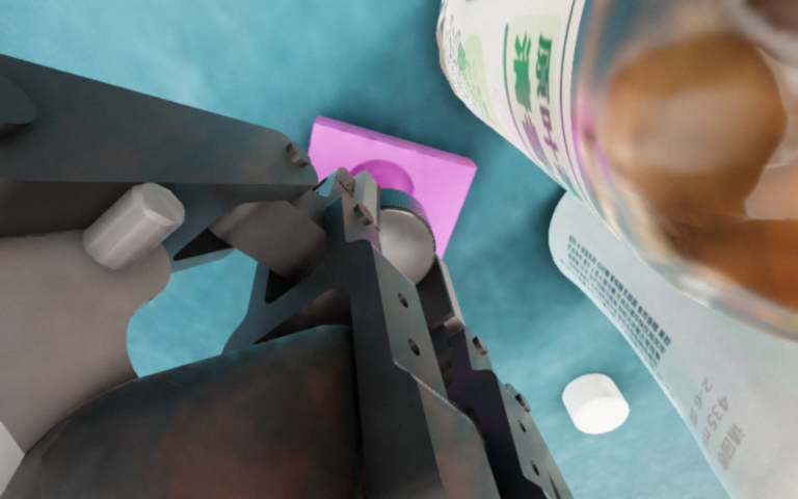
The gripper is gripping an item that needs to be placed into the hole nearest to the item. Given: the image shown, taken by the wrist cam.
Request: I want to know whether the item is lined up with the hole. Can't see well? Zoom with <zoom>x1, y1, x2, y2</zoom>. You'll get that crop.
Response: <zoom>280, 130, 460, 310</zoom>
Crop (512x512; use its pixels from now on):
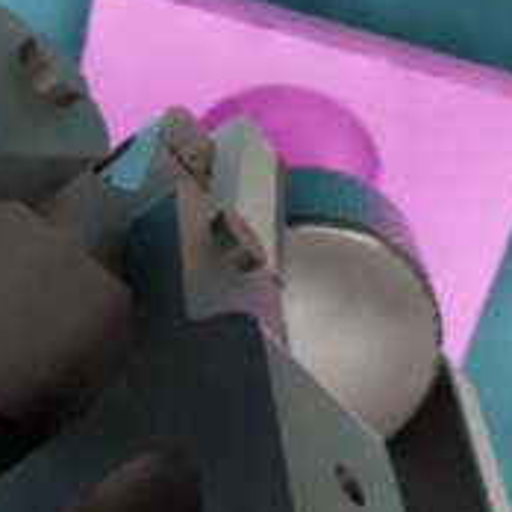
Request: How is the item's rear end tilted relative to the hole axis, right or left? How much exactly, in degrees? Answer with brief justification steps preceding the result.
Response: Leading end at (300, 285)
10 mm back along its center line: (304, 322)
If it were straight, that would be at (301, 325)
The difference has a component of 2.6 px right
At about 8.97 px/mm, that's 2.6 / 8.97 = 0.3 mm
Its rear end leans asin(0.3 / 10) = 2° that way, so its leading end points left
So: Right, 2°
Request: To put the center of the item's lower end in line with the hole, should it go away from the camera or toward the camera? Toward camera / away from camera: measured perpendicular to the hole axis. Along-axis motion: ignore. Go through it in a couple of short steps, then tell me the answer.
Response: Leading end at (300, 285), hole at (279, 186)
Gap along the axis ≈ 39.3 mm
Pushed straight in, it lands at (297, 169)
Its miss has a component of 16.9 px toward the camera
Scale that way ≈ 6.36 px/mm
Offset = 16.9 / 6.36 = 2.7 mm
So: Away
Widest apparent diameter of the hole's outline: 208 px
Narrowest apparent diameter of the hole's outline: 195 px
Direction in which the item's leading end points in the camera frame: [-0.07, -0.45, 0.89]
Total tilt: 3°
